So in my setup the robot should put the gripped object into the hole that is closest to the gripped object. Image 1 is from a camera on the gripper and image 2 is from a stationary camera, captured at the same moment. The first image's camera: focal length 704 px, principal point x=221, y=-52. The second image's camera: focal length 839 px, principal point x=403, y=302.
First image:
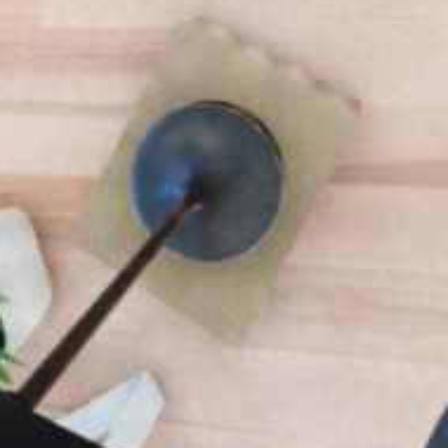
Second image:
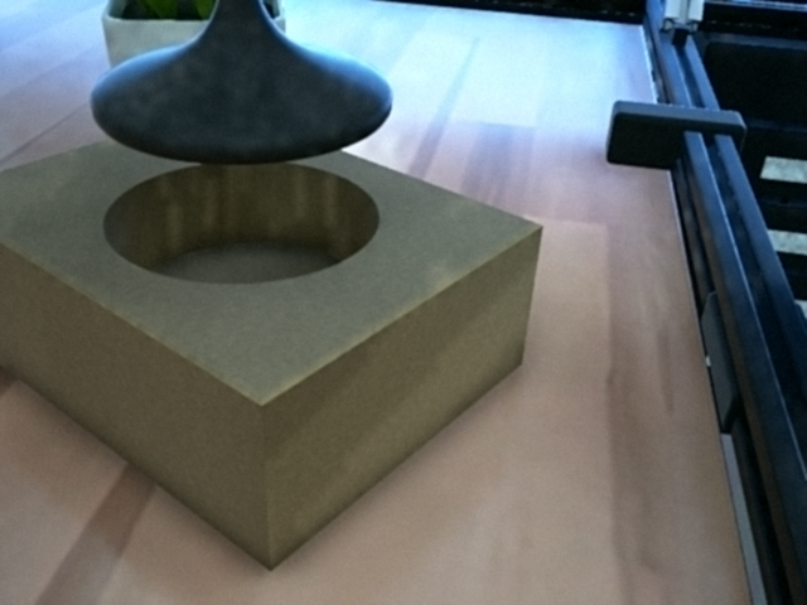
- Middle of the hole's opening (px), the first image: x=213, y=172
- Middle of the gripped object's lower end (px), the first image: x=206, y=180
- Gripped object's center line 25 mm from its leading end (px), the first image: x=194, y=195
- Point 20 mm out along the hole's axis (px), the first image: x=204, y=182
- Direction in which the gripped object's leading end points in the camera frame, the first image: [0.18, 0.07, 0.98]
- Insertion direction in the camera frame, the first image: [0.20, 0.08, 0.98]
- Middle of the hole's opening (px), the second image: x=244, y=213
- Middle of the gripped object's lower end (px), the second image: x=246, y=105
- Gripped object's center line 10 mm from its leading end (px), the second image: x=243, y=63
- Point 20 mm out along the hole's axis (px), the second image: x=240, y=141
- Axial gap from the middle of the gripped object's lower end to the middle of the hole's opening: 30.7 mm
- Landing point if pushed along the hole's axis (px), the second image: x=252, y=221
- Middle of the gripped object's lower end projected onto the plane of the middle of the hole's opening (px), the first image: x=220, y=165

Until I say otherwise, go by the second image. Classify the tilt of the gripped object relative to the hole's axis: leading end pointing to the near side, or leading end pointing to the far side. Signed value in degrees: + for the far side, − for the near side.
1

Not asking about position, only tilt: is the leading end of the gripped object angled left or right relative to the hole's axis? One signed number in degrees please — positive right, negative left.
1

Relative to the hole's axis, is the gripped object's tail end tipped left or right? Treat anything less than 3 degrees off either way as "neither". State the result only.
neither

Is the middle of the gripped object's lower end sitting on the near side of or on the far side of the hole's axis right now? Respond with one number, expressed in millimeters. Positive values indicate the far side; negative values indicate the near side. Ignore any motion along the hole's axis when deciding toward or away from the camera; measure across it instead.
-4.5

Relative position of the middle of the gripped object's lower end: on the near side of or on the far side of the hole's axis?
Near side

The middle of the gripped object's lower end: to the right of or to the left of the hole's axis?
Right

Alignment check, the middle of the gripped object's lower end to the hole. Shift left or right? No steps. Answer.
Left
